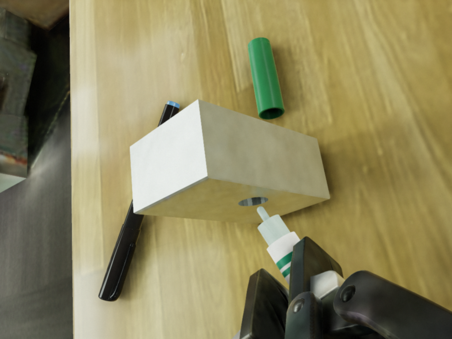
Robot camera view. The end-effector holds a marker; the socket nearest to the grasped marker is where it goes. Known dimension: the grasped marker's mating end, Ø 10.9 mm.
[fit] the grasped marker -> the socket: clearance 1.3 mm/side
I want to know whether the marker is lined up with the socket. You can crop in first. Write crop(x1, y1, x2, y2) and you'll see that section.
crop(200, 180, 310, 290)
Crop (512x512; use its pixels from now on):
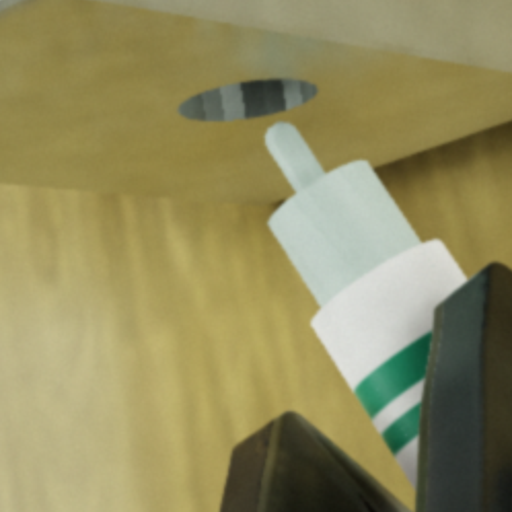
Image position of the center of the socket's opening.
[247, 100]
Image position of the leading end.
[272, 124]
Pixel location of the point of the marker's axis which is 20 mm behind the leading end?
[389, 304]
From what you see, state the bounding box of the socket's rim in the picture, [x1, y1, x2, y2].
[178, 78, 317, 121]
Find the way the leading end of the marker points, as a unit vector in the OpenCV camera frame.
[-0.50, -0.78, 0.36]
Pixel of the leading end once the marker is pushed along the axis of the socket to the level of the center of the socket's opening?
[268, 96]
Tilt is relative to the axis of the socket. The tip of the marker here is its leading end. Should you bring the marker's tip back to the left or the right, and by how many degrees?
The right, 23°
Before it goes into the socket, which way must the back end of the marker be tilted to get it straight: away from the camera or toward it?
The back end must be tilted 2° away from the camera.
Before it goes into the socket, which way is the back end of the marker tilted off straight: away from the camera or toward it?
The back end is tilted 2° toward the camera.
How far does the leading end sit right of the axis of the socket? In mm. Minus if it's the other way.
2.0
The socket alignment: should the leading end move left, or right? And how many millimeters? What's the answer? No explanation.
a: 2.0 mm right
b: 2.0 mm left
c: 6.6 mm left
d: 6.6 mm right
b
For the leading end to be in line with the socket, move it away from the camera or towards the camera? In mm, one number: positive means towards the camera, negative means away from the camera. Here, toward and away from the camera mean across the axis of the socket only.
-0.4
